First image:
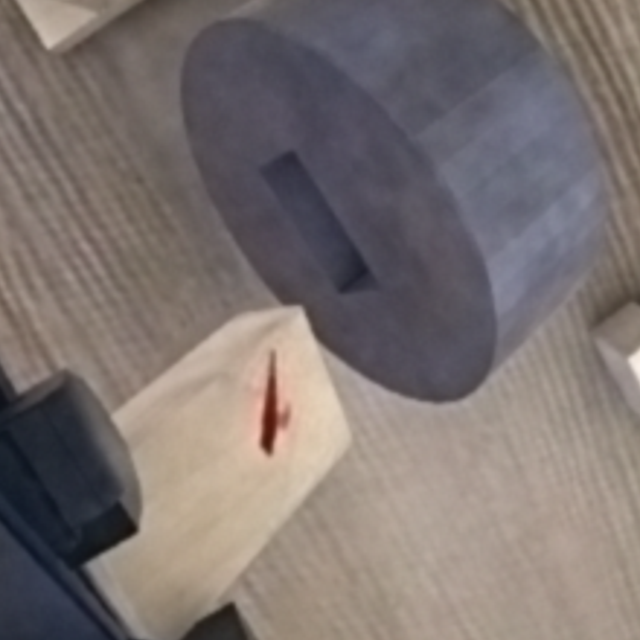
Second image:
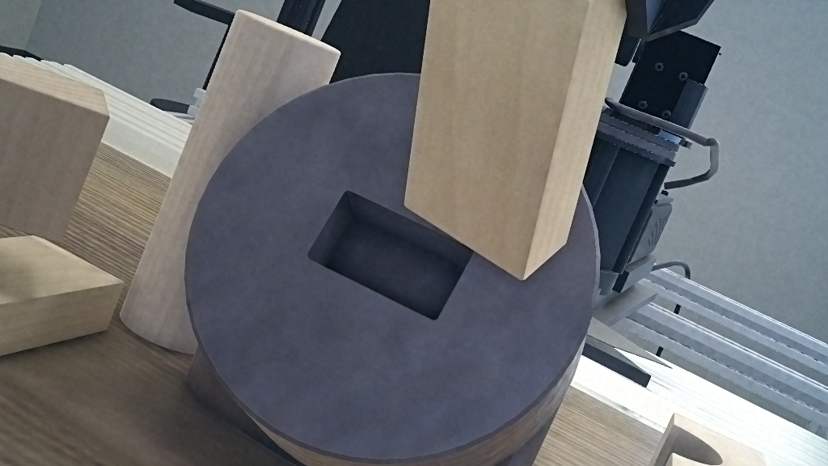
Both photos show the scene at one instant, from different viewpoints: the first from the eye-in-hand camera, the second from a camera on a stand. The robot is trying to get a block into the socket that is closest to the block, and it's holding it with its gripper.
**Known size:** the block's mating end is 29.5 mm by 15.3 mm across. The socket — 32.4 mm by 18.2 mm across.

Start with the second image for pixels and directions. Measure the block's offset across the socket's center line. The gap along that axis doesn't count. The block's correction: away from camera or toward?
Away from the camera.

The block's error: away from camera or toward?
Toward the camera.

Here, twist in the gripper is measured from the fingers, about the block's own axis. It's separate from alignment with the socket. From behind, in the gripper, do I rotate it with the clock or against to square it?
against

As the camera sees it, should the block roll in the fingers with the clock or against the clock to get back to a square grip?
against the clock

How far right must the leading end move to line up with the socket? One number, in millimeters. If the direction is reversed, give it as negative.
-20.1

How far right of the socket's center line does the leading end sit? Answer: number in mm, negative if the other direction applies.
+20.1

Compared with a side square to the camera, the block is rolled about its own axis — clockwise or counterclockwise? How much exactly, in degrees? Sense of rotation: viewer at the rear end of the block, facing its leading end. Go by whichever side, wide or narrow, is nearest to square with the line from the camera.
29 degrees clockwise

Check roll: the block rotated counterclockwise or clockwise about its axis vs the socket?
Clockwise

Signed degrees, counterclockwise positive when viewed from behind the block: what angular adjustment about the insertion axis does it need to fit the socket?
+12

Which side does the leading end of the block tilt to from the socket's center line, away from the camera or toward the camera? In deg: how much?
24 degrees toward

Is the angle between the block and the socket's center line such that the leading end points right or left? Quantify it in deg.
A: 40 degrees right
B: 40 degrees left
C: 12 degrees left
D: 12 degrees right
C

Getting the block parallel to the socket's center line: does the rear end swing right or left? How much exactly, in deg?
12 degrees left
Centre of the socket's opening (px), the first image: (317, 225)
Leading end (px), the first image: (297, 376)
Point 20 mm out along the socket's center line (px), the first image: (242, 281)
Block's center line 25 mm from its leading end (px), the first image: (223, 450)
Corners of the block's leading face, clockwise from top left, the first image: (238, 311), (303, 302), (356, 440), (292, 441)
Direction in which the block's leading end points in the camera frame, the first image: [0.55, -0.43, 0.71]
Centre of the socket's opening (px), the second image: (389, 253)
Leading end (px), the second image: (484, 225)
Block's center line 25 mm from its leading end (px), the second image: (505, 123)
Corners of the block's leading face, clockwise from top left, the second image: (401, 207), (449, 173), (567, 244), (522, 283)
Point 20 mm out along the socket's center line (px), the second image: (381, 218)
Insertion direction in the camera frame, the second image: [0.07, 0.37, 0.93]
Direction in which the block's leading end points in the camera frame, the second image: [-0.11, 0.73, 0.67]
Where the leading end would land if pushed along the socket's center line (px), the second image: (484, 267)
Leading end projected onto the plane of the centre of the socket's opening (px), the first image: (384, 305)
